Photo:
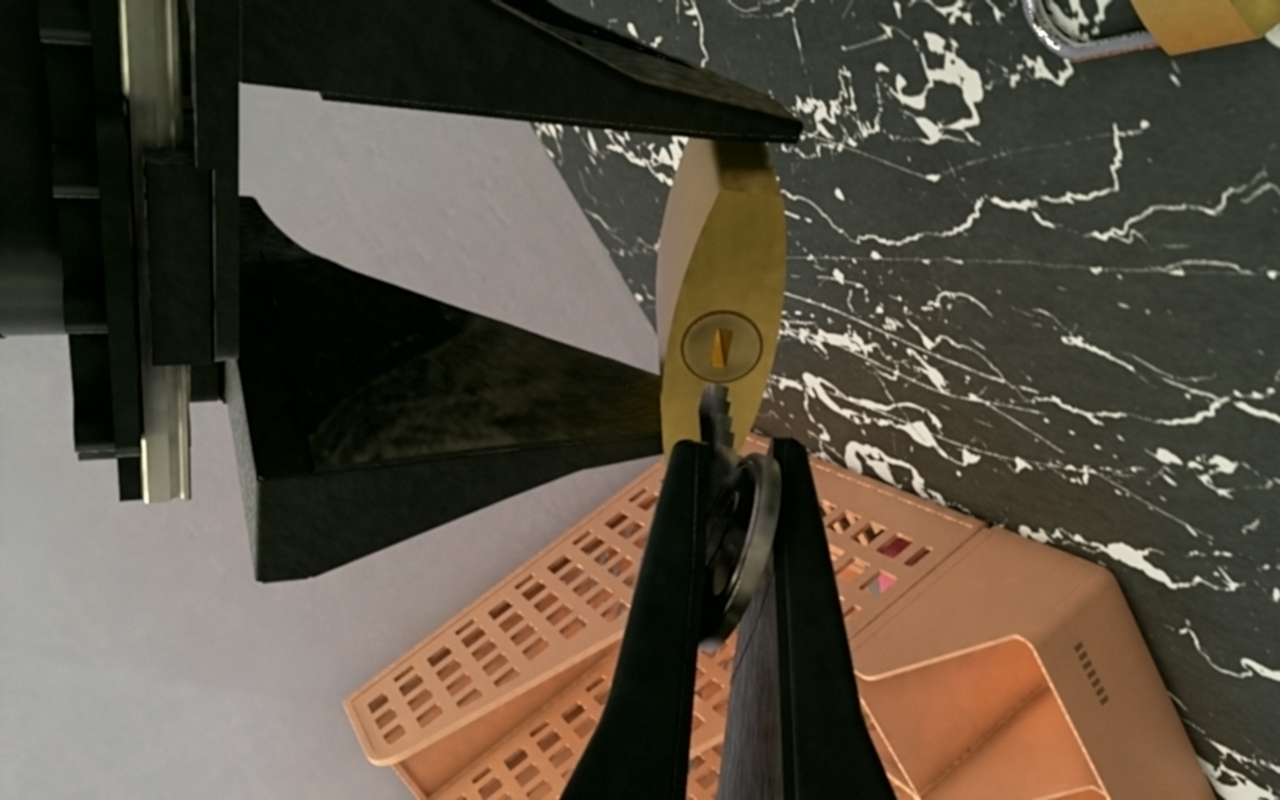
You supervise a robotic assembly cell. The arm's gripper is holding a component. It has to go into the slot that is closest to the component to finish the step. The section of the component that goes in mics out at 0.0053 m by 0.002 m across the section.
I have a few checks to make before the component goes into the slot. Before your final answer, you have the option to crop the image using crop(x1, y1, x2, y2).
crop(450, 110, 920, 580)
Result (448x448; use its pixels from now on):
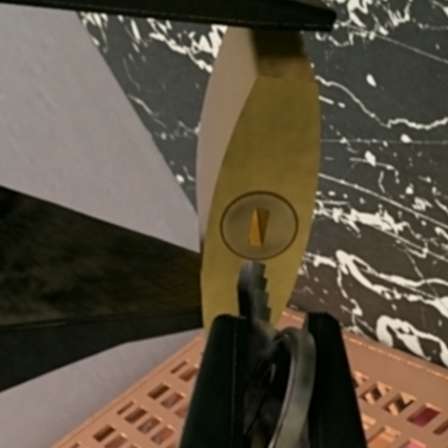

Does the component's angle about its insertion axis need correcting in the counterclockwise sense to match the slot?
Yes.

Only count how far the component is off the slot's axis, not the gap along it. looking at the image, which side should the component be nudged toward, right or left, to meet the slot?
right

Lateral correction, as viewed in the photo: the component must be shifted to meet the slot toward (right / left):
Right

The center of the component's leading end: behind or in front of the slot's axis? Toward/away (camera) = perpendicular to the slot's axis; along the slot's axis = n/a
In front

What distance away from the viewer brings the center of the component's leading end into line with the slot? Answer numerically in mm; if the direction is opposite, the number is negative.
10.4

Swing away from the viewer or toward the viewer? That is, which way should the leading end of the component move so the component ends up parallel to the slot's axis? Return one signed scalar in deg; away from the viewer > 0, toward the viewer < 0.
-2.8

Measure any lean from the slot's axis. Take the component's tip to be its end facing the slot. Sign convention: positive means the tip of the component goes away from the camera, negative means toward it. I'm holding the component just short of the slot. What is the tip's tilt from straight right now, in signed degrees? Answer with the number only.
2.8

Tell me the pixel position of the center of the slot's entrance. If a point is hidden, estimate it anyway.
(259, 226)

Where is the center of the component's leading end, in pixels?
(247, 269)

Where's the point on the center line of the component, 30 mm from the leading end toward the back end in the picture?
(263, 406)

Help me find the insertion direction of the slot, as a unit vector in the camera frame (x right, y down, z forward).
[-0.01, -0.50, 0.86]

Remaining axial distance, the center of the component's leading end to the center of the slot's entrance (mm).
30.1 mm

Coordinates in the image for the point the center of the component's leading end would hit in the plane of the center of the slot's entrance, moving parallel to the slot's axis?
(234, 166)
